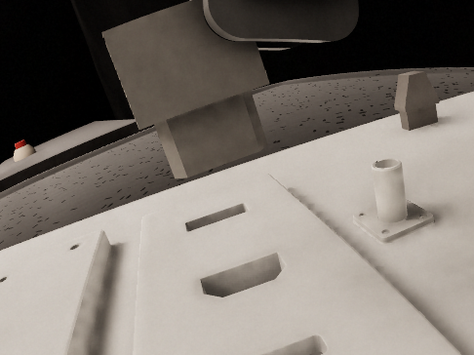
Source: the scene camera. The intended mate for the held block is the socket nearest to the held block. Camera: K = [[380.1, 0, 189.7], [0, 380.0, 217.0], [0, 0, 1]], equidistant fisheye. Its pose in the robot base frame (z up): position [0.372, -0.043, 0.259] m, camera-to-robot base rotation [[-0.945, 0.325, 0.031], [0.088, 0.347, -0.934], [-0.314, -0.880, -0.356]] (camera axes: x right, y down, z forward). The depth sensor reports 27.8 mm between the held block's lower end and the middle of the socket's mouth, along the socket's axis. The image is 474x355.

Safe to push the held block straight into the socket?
Not yet. Move the held block 2 mm left and 7 mm away from the camera. Then guide it straight in.
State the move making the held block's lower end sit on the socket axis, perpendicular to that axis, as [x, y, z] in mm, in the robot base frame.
[1.7, -7.2, 0.0]
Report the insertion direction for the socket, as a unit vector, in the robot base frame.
[0.00, 0.00, -1.00]
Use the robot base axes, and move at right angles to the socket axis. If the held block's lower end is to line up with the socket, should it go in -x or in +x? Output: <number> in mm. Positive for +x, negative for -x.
2
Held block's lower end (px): (219, 159)
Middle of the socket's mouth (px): (243, 276)
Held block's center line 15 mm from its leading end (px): (190, 75)
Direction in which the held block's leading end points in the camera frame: [0.34, 0.87, 0.36]
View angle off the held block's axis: 76°
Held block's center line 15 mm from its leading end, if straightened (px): (192, 74)
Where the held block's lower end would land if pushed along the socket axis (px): (259, 290)
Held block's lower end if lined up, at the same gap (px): (204, 154)
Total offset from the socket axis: 7 mm
